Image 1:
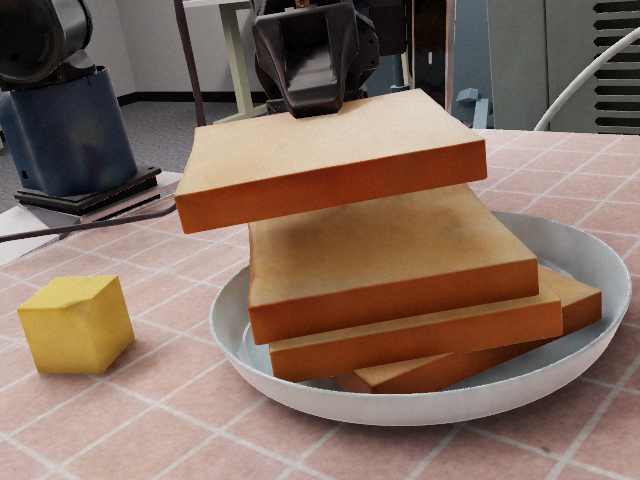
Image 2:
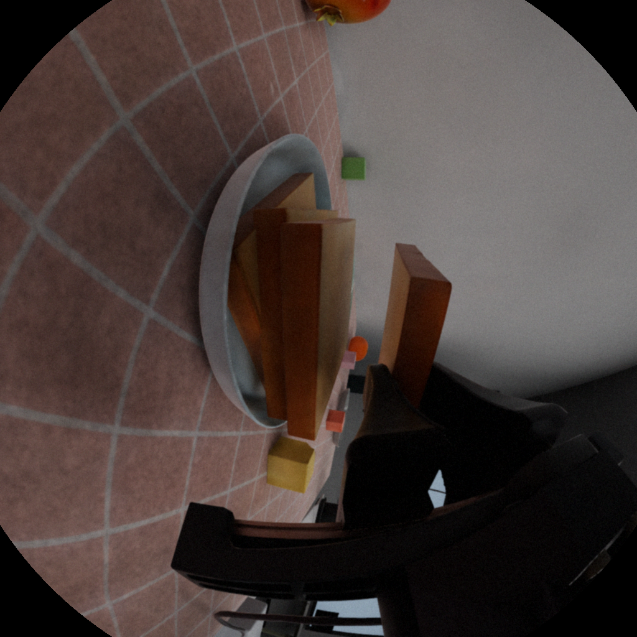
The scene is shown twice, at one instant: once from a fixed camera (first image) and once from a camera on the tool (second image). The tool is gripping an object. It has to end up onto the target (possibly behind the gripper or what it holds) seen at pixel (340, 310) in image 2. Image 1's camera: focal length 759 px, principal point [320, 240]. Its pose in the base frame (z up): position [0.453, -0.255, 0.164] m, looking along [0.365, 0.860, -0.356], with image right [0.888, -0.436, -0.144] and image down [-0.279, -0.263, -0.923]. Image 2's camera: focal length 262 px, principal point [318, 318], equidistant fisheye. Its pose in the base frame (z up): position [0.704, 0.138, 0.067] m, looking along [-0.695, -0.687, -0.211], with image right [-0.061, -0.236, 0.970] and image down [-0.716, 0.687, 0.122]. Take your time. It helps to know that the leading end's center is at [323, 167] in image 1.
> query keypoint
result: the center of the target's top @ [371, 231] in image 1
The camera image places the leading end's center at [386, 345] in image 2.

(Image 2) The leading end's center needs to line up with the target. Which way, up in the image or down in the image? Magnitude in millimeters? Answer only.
Up, 17.3 mm
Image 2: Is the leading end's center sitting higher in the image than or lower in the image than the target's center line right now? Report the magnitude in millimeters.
Lower, 17.3 mm
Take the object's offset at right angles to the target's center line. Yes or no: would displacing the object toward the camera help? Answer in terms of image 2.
Yes
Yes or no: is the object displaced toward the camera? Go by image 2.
No
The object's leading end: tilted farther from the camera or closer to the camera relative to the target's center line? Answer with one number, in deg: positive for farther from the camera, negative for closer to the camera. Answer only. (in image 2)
-1
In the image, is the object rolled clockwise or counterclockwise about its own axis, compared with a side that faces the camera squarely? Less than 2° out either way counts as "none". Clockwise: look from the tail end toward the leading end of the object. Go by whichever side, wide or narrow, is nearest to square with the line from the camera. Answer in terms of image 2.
Counterclockwise
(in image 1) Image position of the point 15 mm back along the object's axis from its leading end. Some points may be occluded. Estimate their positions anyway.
[318, 133]
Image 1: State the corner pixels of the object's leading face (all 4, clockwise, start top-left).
[202, 157], [424, 117], [489, 180], [183, 235]
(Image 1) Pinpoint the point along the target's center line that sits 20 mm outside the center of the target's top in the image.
[366, 188]
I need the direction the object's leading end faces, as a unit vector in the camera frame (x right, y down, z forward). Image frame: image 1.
[0.16, 0.92, 0.36]
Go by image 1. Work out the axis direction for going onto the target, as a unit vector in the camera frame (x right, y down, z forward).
[0.14, 0.92, 0.36]
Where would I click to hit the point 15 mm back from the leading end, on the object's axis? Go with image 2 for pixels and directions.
[410, 348]
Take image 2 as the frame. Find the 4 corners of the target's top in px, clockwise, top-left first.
[321, 224], [356, 217], [347, 344], [315, 442]
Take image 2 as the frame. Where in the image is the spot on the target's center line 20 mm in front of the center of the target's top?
[372, 314]
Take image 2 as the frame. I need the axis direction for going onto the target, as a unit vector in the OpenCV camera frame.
[-0.97, -0.12, 0.21]
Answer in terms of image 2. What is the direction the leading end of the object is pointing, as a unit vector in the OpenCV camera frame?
[-0.97, -0.13, 0.20]
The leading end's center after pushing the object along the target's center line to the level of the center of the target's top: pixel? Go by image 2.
[337, 338]
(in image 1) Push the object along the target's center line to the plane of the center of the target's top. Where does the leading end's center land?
[333, 233]
